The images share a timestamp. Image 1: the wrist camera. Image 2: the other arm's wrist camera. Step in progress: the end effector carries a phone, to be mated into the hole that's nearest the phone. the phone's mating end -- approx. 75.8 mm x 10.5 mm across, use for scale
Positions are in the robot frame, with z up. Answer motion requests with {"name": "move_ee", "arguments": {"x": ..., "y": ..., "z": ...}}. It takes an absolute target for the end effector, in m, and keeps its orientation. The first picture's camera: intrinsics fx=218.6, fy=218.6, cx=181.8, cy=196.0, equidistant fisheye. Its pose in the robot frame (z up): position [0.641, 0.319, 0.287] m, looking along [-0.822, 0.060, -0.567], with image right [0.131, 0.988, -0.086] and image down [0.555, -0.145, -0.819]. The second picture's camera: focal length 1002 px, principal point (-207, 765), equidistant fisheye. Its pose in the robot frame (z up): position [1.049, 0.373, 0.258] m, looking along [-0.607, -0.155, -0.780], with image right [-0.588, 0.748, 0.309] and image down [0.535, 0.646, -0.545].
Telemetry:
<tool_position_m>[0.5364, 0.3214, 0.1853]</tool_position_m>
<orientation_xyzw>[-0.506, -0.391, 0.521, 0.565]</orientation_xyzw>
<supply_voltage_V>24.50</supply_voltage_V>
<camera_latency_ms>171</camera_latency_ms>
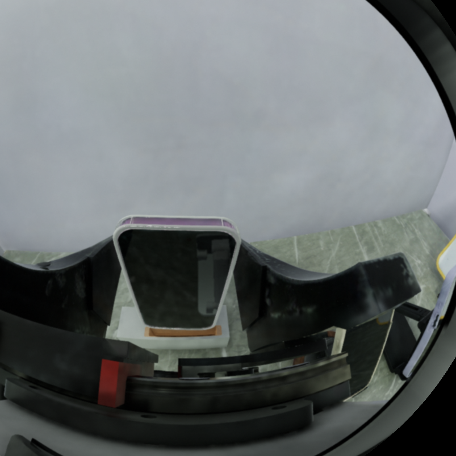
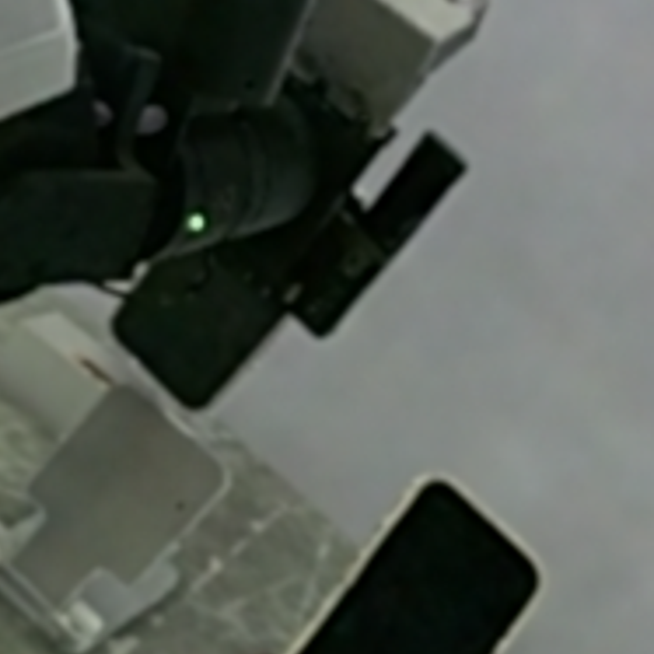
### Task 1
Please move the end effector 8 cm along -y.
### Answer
{"name": "move_ee", "arguments": {"x": 0.5364, "y": 0.2414, "z": 0.1853}}
